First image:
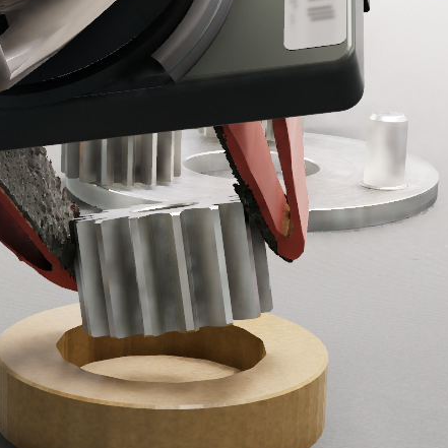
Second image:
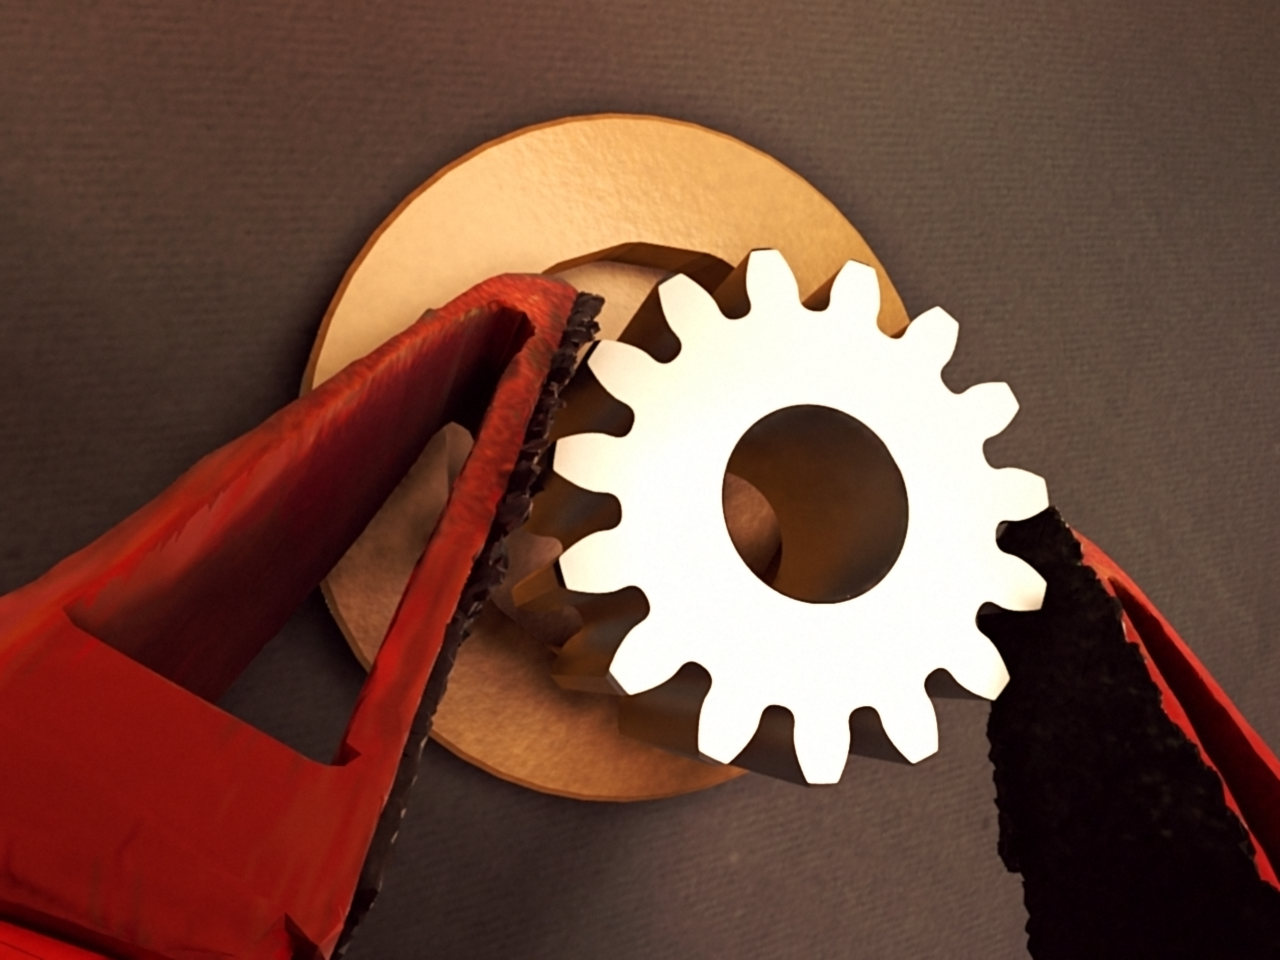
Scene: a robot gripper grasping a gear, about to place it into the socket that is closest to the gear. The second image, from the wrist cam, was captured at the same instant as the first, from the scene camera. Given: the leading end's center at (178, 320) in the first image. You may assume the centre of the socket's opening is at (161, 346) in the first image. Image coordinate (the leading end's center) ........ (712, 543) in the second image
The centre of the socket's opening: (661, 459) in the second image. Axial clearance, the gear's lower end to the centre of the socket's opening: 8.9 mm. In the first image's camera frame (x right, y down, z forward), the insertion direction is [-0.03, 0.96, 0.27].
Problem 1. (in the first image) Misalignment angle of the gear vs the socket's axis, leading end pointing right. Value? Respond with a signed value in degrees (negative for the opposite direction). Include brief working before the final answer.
Leading end at (178, 320)
20 mm back along its center line: (167, 230)
If it were straight, that would be at (181, 232)
The difference has a component of 14.3 px left
At about 4.56 px/mm, that's 14.3 / 4.56 = 3.1 mm
Its back end leans asin(3.1 / 20) = 9° that way, so its leading end points right
Final answer: +9
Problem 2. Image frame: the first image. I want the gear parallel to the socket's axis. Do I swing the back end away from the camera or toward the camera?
Toward
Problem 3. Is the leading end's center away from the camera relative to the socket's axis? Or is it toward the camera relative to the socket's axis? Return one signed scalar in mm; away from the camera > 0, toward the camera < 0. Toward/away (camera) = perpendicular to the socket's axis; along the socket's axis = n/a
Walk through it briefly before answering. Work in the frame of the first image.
The first image: leading end at (178, 320), socket at (161, 346)
The second image: leading end at (712, 543), socket at (661, 459)
Let g be the gap along the axis, d the offset away from the first image's camera, and s the offset to the right in the first image
s ≈ 3.7 mm
In the first image it looks 5.8 mm out along the axis: 0.95 g + 0.33 d = 5.8
In the second image it looks 8.7 mm across the axis (down is positive): -0.97 d + 0.24 s = 8.7
Solving: g = 8.9 mm, d = -8.1 mm
Final answer: -8.1
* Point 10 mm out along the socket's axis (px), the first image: (162, 304)
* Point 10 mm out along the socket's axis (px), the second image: (700, 458)
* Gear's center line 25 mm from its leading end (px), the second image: (816, 502)
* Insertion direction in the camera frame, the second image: [-0.37, -0.01, 0.93]
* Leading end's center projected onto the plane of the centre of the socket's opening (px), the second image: (676, 537)
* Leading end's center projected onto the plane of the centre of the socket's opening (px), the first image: (177, 358)
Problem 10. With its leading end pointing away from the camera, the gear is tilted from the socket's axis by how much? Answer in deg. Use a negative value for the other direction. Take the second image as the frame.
+8
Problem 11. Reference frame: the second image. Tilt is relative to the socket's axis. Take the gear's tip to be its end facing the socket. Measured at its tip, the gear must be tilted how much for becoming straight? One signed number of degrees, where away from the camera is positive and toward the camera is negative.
-8°
